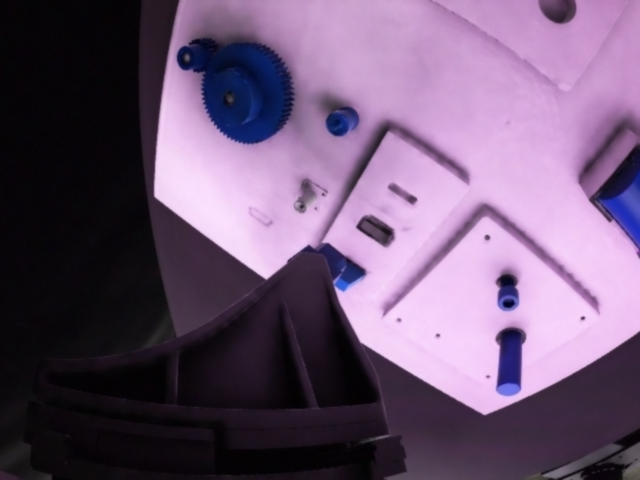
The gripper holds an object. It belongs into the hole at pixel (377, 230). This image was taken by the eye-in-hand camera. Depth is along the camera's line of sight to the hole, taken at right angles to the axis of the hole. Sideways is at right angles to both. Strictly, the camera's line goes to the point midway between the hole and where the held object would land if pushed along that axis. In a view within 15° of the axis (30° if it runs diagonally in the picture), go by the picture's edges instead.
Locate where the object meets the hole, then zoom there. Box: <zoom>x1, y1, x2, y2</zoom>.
<zoom>300, 170, 430, 300</zoom>
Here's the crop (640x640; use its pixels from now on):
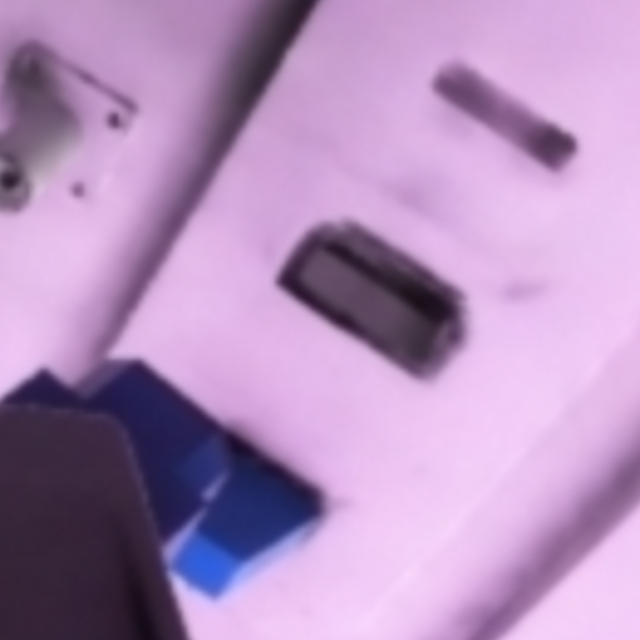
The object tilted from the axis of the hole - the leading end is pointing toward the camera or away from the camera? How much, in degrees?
Away, 1 deg
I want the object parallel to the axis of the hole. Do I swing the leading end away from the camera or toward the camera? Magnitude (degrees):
Toward, 1 deg
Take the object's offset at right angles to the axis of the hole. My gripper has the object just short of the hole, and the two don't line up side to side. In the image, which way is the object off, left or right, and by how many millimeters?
Left, 13.1 mm
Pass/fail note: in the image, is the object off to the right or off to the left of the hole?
Off to the left
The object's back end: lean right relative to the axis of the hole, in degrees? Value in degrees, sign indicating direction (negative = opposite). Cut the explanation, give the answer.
-11
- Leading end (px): [165, 419]
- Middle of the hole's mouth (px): [379, 296]
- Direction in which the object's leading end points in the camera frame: [0.56, -0.42, 0.71]
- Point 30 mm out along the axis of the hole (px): [297, 447]
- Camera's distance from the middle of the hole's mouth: 18.7 cm
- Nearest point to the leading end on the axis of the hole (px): [287, 465]
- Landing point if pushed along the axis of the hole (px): [272, 259]
